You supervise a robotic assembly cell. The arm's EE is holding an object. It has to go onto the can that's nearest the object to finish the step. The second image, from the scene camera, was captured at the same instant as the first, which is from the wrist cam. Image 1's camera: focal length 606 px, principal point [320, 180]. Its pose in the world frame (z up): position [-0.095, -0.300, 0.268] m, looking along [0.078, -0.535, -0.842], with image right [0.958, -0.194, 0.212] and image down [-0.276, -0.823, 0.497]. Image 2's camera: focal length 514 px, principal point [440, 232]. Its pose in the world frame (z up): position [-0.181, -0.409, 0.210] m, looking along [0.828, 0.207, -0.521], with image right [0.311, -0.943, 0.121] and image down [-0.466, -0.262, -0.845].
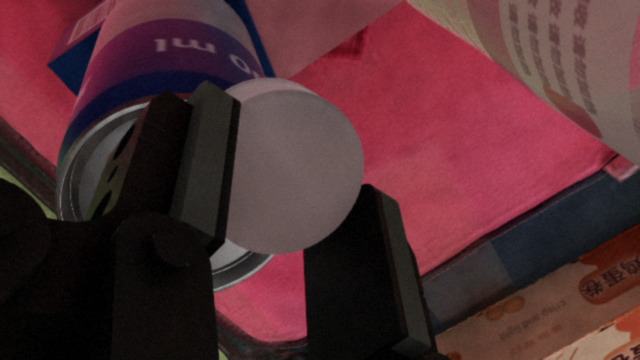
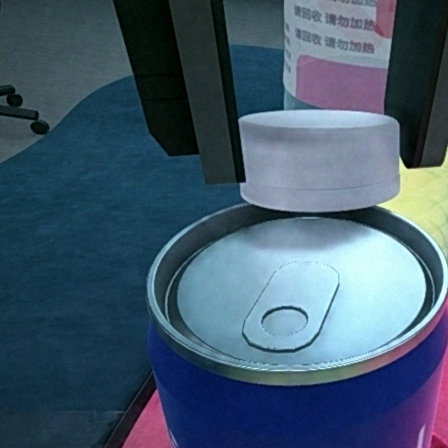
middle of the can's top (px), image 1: [182, 201]
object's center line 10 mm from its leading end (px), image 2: [321, 142]
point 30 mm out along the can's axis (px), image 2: [305, 114]

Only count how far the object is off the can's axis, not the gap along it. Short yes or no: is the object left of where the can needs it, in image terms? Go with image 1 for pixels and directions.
No

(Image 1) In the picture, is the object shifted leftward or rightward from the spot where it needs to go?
It's shifted rightward.
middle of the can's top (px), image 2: [308, 274]
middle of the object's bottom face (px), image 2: [323, 189]
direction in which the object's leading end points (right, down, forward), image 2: [-0.03, 0.94, 0.33]

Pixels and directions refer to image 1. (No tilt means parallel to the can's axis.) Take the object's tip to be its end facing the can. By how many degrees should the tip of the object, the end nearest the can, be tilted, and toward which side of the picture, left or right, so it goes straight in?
9° to the right
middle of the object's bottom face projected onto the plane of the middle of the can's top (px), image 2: [323, 212]
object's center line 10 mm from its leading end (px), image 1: [279, 170]

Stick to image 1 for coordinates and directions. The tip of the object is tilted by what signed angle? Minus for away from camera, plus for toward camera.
-10°
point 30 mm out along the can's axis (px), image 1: [185, 290]
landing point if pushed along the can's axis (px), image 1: [262, 143]

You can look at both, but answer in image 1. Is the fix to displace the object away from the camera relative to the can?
Yes
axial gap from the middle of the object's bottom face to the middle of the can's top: 5.7 mm
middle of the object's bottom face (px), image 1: [265, 155]
